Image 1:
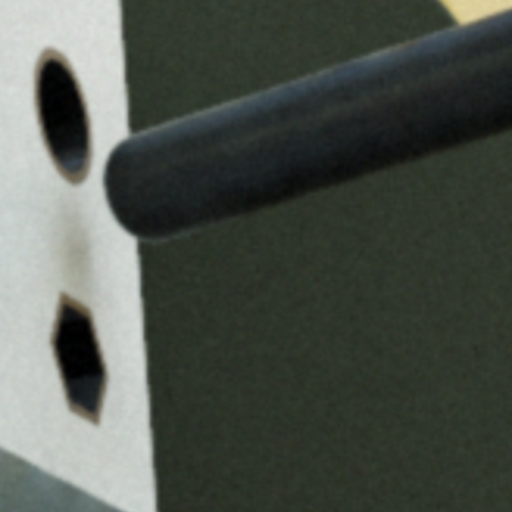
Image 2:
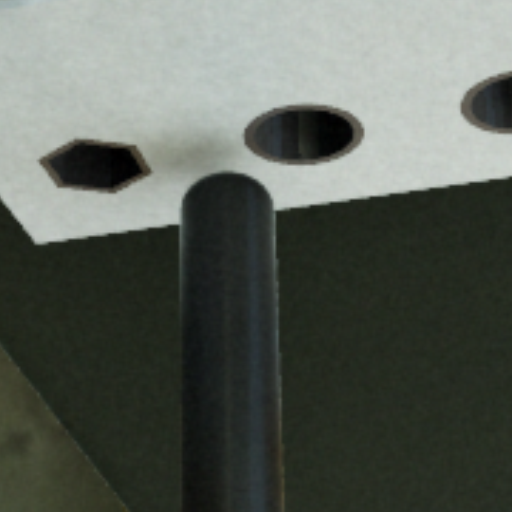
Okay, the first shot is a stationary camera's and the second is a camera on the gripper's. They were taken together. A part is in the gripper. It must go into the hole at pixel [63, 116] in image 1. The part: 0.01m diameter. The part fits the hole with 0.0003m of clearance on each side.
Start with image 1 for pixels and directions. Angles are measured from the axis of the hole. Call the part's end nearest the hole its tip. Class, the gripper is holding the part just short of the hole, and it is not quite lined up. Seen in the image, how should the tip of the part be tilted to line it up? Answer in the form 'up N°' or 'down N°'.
up 6°
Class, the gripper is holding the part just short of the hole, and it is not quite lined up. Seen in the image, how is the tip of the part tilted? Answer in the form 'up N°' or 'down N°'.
down 6°
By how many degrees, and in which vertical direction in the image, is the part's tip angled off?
6° down
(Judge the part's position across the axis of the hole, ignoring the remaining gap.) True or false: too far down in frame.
True
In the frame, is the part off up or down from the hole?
down
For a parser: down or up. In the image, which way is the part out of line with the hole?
down
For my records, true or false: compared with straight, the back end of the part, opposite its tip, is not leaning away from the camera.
True
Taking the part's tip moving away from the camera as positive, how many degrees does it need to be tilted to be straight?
-8°
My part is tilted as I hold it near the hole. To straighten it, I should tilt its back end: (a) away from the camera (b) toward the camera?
a
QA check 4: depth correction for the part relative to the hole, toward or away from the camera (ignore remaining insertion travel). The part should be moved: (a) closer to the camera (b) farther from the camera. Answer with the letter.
b
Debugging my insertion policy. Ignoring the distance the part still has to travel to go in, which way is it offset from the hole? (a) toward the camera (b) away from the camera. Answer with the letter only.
a
